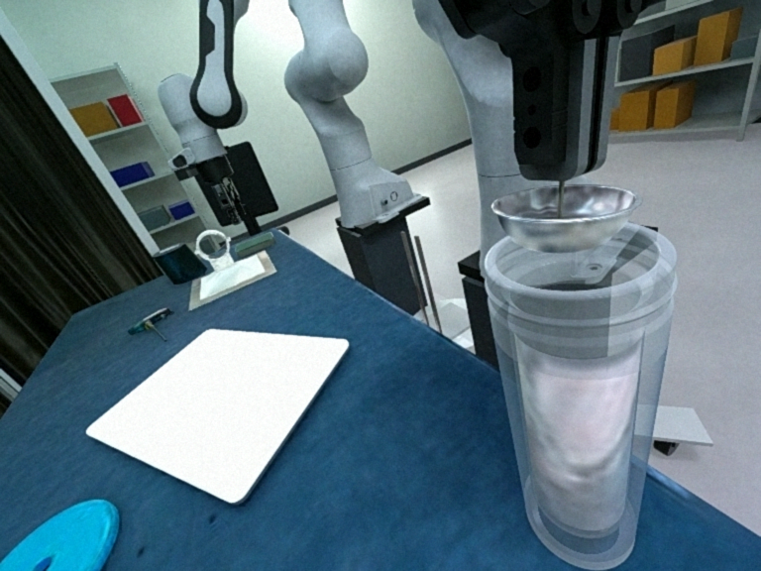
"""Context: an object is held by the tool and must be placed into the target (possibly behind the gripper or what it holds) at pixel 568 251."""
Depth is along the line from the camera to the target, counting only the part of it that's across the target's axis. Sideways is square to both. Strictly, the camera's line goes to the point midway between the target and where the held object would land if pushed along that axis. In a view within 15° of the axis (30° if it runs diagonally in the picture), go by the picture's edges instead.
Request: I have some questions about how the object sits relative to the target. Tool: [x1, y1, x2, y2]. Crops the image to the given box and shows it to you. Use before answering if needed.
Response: [420, 110, 710, 400]
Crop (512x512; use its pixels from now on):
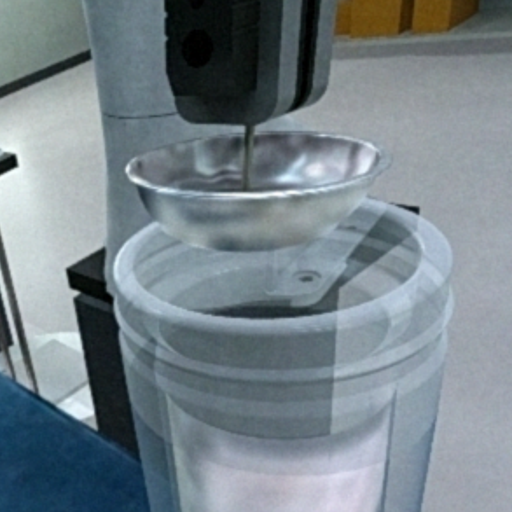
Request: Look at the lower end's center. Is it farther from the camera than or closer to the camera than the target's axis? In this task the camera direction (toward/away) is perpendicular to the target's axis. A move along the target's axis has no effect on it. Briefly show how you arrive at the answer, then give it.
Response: Lower end at (242, 227), target at (262, 248)
Gap along the axis ≈ 4.8 mm
Pushed straight in, it lands at (243, 247)
Its miss has a component of 2.6 px farther from the camera
Scale that way ≈ 2.15 px/mm
Offset = 2.6 / 2.15 = 1.2 mm
So: Farther
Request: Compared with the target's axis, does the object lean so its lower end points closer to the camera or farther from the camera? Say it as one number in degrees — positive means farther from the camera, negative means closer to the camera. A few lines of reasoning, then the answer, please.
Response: If it were straight, the object would be seen about 64° from end-on
It's seen about 69° from end-on
Its upper end leans 69 - 64 = 5° farther from the camera, so its lower end points closer to the camera
So: -5
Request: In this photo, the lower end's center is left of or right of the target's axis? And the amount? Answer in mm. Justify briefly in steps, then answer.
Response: Lower end at (242, 227), target at (262, 248)
Gap along the axis ≈ 4.8 mm
Pushed straight in, it lands at (243, 247)
Its miss has a component of 18.6 px left
Scale that way ≈ 5.26 px/mm
Offset = 18.6 / 5.26 = 3.5 mm
So: Left, 3.5 mm
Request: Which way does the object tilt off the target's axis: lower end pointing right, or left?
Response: Left
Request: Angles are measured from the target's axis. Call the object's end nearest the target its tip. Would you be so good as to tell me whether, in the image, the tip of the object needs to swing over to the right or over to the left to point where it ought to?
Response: It needs to swing 5° over to the right.
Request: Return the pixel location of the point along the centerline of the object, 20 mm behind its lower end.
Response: (249, 132)
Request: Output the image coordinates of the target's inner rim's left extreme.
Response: (131, 256)
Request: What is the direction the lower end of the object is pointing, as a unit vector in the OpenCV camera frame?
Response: [0.16, 0.88, 0.44]
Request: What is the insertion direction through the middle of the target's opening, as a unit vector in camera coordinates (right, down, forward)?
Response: [0.27, 0.84, 0.47]
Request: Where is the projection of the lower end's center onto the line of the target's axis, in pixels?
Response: (261, 228)
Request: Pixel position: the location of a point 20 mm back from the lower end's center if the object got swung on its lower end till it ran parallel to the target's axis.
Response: (240, 136)
